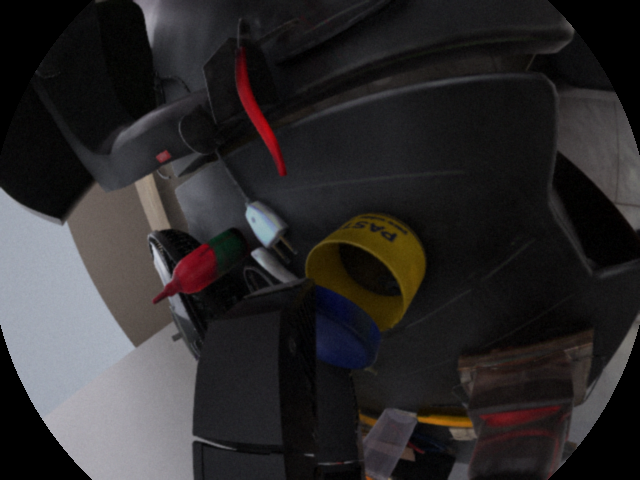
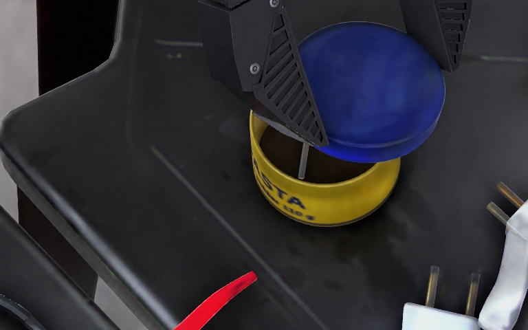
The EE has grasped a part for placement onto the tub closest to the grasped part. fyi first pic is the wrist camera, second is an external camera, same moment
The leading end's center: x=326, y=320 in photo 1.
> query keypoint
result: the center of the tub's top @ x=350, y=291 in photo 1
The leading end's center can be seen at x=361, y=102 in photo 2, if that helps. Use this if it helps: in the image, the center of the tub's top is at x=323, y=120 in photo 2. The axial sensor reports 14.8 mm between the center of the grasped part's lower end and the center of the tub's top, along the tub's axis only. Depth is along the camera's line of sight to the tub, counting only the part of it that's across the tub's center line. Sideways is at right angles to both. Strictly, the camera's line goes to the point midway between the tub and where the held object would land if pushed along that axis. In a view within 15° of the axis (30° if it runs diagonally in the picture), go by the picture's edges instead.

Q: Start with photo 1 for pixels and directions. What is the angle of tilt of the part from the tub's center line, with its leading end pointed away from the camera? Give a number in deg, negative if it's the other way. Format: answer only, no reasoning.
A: -5
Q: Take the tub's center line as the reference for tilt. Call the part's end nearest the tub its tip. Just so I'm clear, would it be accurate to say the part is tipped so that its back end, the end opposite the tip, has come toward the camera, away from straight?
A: No
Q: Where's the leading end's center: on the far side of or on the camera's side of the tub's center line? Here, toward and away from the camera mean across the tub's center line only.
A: Far side
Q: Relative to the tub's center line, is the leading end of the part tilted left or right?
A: Left
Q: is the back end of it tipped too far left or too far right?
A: right
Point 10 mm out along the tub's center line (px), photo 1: x=341, y=303
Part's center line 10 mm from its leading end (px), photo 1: x=318, y=334
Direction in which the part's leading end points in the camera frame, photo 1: [0.46, -0.59, 0.66]
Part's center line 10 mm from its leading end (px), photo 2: x=363, y=87
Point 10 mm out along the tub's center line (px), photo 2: x=323, y=109
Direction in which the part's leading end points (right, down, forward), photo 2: [-0.05, 0.60, 0.80]
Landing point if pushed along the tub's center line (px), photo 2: x=361, y=118
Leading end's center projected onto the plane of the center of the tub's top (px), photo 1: x=339, y=305
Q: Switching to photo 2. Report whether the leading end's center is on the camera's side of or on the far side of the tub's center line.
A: Far side
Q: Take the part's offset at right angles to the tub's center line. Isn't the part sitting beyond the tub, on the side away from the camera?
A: Yes
